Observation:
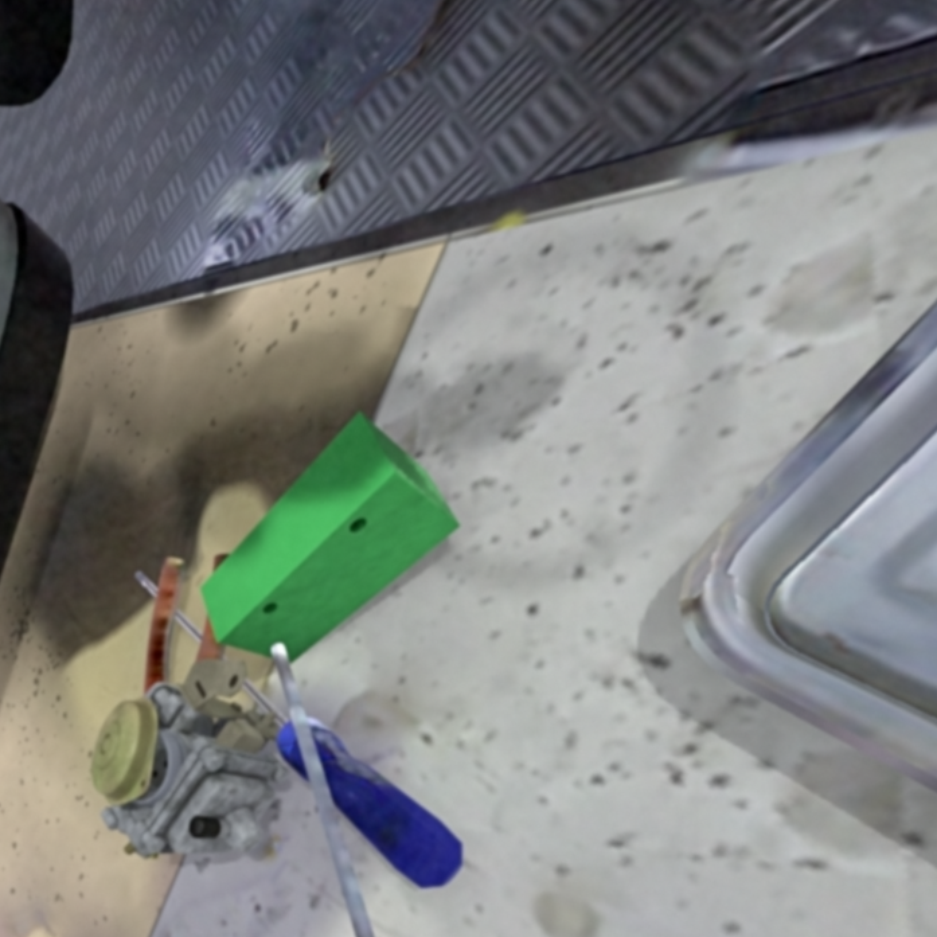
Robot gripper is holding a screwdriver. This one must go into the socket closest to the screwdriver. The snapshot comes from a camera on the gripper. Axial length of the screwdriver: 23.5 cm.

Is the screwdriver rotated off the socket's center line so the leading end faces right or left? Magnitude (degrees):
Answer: Right, 4°

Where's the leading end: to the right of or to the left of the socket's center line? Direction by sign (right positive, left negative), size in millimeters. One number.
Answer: -3.0

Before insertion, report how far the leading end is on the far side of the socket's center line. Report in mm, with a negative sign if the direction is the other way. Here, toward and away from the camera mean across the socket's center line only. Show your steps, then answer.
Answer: Leading end at (277, 646), socket at (270, 608)
Gap along the axis ≈ 25.9 mm
Pushed straight in, it lands at (259, 599)
Its miss has a component of 11.5 px to the near side
Scale that way ≈ 1.36 px/mm
Offset = 11.5 / 1.36 = 8.5 mm
Final answer: -8.5

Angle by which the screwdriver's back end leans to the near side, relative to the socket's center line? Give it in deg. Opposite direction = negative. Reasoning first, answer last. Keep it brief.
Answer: Leading end at (277, 646)
50 mm back along its center line: (305, 747)
If it were straight, that would be at (316, 752)
The difference has a component of 6.9 px to the near side
At about 0.93 px/mm, that's 6.9 / 0.93 = 7.4 mm
Its back end leans asin(7.4 / 50) = 9° that way, so its leading end points to the far side
Final answer: +9

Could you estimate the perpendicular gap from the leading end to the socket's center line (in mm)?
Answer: 9.0 mm
